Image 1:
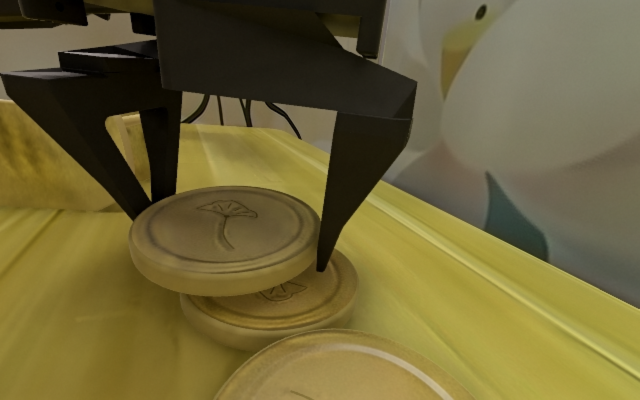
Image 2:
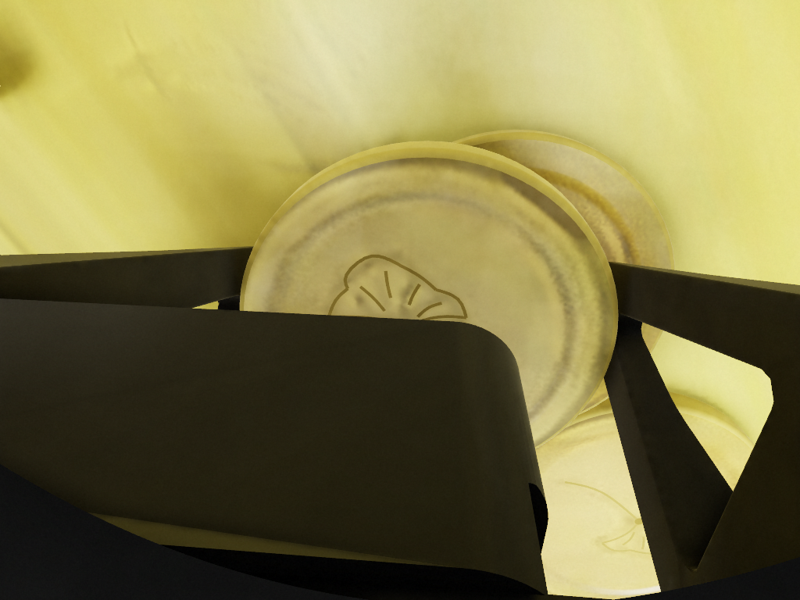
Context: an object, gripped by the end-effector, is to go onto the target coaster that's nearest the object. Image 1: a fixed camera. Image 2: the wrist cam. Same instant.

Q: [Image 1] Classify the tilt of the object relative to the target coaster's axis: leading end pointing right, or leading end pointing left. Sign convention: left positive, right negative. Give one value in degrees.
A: -1
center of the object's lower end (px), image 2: (424,319)
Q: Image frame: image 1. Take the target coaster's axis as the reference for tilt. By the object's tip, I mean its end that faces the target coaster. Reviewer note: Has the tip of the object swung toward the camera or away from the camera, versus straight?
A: The tip has swung 4° away from the camera.
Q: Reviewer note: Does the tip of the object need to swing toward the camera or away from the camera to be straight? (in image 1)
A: The tip needs to swing 4° toward the camera.
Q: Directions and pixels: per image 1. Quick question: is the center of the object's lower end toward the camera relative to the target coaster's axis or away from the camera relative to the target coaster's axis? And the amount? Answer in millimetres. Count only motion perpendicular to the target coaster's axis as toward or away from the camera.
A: away, 6.6 mm
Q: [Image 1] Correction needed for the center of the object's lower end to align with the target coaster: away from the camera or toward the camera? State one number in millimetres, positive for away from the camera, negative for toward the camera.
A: -6.6
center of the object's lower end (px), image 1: (233,236)
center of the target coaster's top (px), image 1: (274,268)
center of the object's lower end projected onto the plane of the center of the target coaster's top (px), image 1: (233,260)
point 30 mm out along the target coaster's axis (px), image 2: (524,362)
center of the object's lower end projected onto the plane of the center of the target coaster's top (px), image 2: (426,297)
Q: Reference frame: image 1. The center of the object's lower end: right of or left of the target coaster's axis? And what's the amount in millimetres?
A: left, 18.7 mm
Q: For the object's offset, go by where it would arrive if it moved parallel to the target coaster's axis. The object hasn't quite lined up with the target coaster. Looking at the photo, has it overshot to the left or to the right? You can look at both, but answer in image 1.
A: It has overshot to the left.
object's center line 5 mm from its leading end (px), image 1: (233,226)
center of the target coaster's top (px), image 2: (507,301)
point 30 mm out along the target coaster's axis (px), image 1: (278,207)
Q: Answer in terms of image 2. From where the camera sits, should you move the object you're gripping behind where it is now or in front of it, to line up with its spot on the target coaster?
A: Behind
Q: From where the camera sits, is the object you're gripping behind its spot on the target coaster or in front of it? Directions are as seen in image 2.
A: In front
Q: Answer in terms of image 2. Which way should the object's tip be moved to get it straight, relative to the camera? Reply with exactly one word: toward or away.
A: away
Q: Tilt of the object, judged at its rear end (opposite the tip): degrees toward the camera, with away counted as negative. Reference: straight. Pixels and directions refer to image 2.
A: -5°
